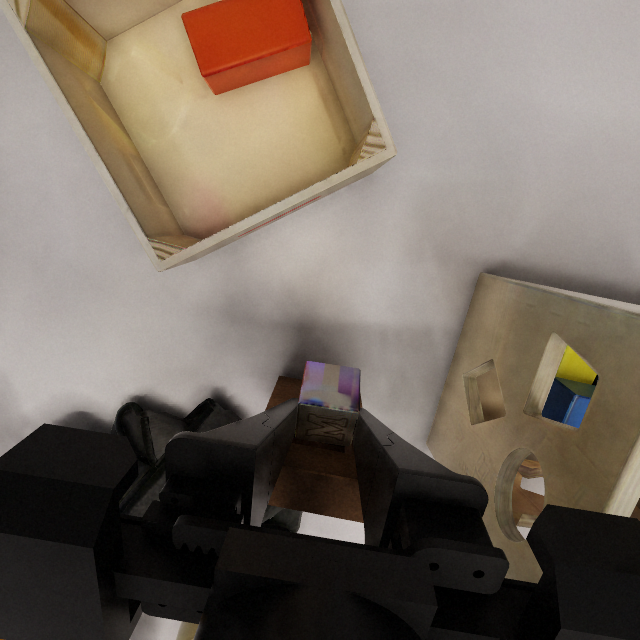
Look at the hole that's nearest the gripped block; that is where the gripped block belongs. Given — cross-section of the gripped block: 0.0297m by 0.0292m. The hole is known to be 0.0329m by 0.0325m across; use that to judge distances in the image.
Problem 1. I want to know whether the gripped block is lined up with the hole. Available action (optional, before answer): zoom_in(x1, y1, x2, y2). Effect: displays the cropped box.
zoom_in(240, 320, 390, 470)
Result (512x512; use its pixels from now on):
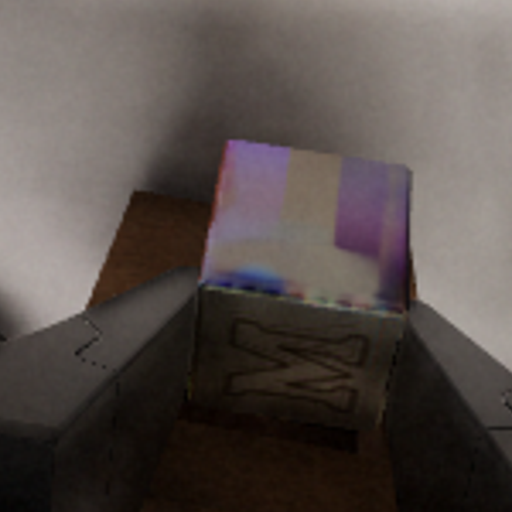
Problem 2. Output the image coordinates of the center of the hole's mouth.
(281, 380)
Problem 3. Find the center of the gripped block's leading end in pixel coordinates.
(290, 341)
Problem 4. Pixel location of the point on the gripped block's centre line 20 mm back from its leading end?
(305, 263)
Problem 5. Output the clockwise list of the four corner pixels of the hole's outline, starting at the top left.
(193, 312), (376, 347), (384, 458), (169, 418)
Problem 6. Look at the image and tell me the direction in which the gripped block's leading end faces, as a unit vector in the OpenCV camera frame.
[-0.10, 0.77, 0.63]
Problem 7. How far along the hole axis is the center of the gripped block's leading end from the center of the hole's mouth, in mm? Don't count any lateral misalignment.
7 mm
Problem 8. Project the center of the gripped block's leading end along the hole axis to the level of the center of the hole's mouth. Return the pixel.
(282, 380)
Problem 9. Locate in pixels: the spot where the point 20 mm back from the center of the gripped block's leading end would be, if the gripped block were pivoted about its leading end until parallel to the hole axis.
(313, 230)
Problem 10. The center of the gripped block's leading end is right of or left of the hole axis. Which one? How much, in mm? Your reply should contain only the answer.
0 mm
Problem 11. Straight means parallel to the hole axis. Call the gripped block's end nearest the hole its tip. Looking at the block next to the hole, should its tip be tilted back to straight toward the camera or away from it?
Its tip should be tilted back toward the camera.
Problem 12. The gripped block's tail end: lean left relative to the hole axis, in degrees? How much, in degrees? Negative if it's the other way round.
0.7
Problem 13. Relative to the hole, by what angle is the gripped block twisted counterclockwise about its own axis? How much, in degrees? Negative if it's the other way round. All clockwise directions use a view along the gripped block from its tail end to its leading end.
0.5
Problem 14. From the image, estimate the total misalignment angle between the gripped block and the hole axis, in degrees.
24.9
